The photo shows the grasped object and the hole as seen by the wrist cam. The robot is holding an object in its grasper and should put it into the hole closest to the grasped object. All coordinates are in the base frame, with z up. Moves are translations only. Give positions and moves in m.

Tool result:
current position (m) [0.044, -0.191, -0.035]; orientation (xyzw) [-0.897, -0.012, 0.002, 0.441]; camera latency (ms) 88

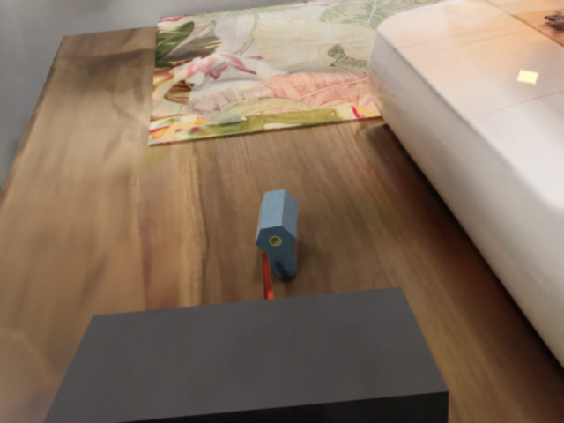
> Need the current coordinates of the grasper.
[0.044, -0.191, -0.035]
